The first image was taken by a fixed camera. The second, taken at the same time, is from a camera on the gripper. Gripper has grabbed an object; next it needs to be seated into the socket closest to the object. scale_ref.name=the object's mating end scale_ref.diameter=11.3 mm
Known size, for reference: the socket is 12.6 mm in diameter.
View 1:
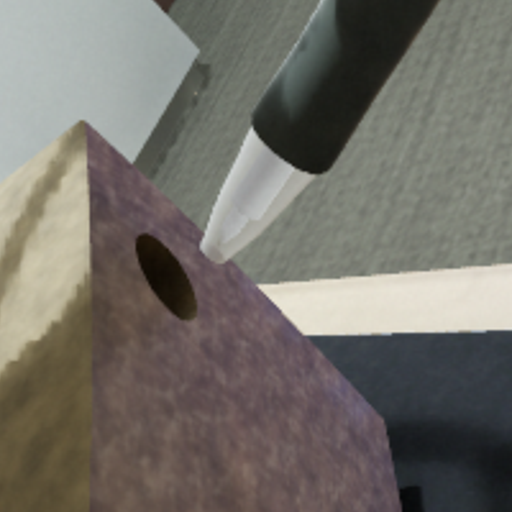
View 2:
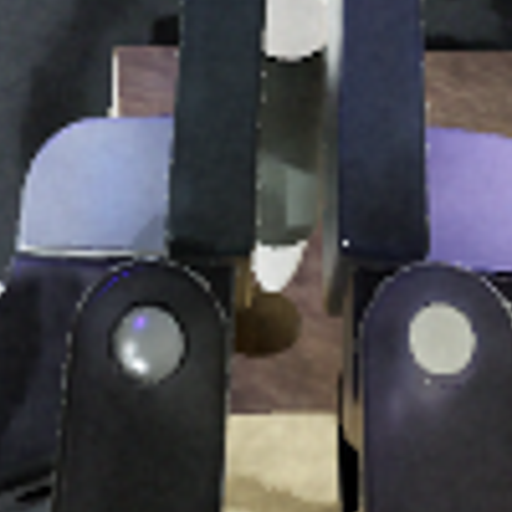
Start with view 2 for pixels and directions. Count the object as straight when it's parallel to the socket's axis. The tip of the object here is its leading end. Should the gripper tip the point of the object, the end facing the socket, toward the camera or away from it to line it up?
Toward the camera
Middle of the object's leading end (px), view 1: [212, 253]
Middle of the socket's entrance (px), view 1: [167, 277]
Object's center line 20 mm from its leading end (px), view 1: [300, 124]
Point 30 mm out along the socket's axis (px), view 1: [359, 145]
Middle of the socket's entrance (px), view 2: [255, 320]
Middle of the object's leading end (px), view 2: [272, 278]
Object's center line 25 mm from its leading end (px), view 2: [280, 175]
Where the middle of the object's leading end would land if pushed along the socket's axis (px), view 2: [267, 321]
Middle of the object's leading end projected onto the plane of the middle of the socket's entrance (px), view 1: [166, 284]
